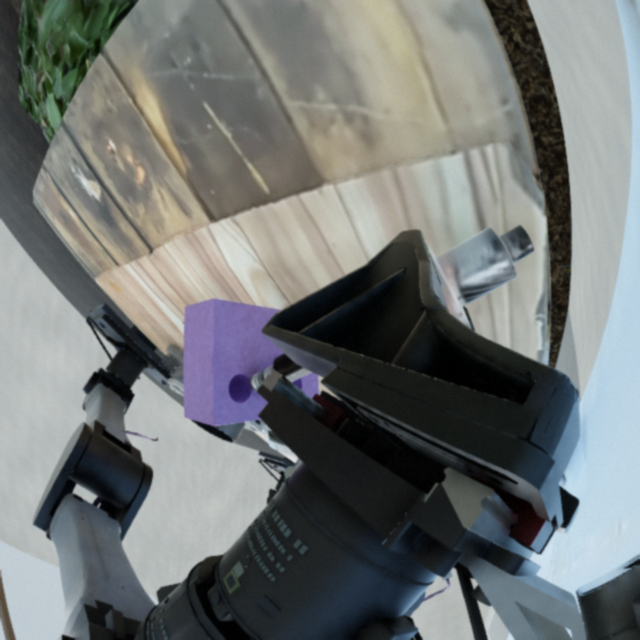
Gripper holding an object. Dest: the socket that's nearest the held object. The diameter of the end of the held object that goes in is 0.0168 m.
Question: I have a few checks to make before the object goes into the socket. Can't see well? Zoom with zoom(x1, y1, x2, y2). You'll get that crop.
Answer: zoom(200, 310, 310, 420)
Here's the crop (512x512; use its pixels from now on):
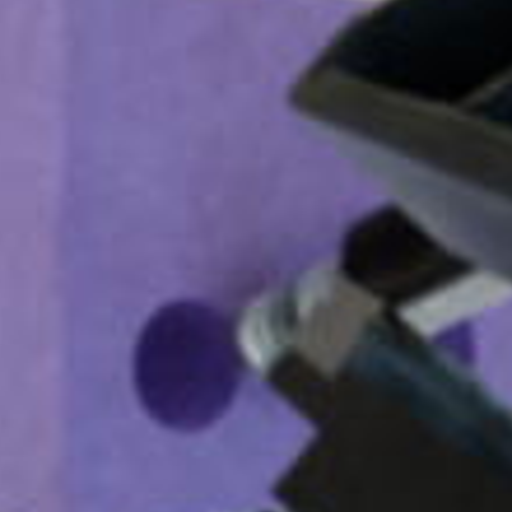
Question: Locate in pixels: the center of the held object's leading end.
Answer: (260, 343)
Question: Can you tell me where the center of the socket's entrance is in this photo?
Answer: (188, 365)
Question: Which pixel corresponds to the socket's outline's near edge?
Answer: (133, 361)
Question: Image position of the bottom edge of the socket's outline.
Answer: (184, 433)
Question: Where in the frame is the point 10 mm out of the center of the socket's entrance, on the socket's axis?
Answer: (236, 370)
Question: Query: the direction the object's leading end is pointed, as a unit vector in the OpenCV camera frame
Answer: [-0.78, 0.45, 0.43]
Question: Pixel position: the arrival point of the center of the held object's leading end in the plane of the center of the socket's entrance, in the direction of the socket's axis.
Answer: (247, 342)
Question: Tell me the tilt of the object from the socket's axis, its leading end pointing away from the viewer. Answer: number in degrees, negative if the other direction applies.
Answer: -4
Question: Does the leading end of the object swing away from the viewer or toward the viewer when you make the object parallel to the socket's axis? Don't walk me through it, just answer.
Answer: Away
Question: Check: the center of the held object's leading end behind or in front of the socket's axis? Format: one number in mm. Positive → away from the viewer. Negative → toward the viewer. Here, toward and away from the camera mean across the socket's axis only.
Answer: 9.8
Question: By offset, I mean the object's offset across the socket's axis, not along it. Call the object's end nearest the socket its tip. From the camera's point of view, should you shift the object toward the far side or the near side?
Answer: The near side
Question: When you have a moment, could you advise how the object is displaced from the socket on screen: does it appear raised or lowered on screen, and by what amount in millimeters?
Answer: Raised, 3.7 mm
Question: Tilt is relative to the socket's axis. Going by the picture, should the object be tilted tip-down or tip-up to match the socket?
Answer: tip-up
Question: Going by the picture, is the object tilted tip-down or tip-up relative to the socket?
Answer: tip-down
